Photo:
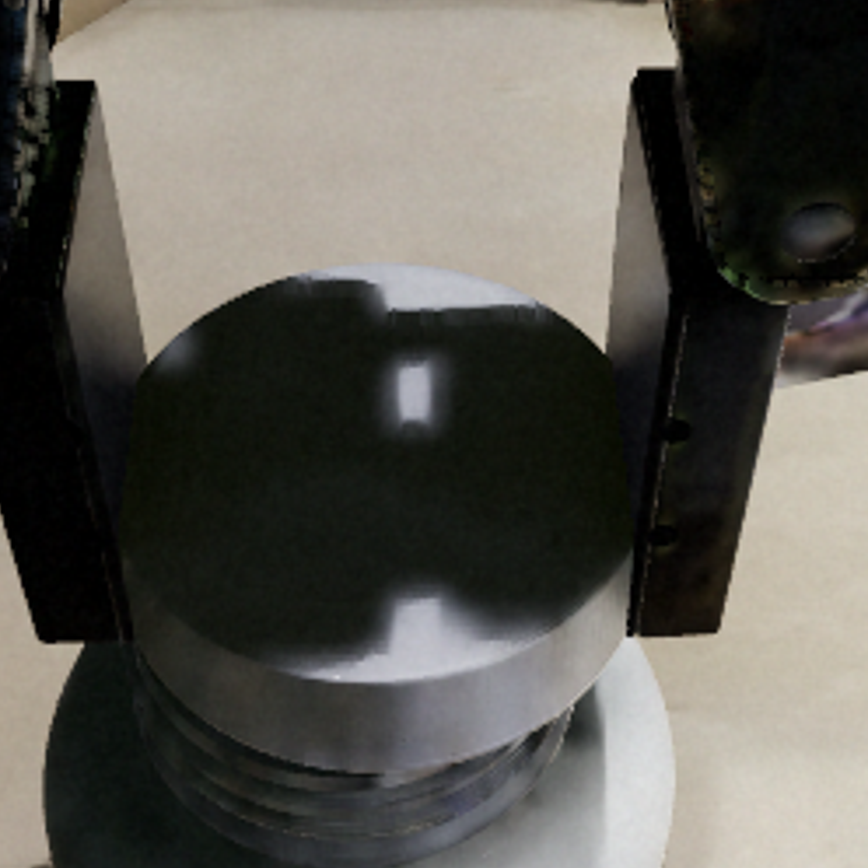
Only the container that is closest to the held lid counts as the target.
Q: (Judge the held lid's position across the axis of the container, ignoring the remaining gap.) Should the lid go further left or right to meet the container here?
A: left
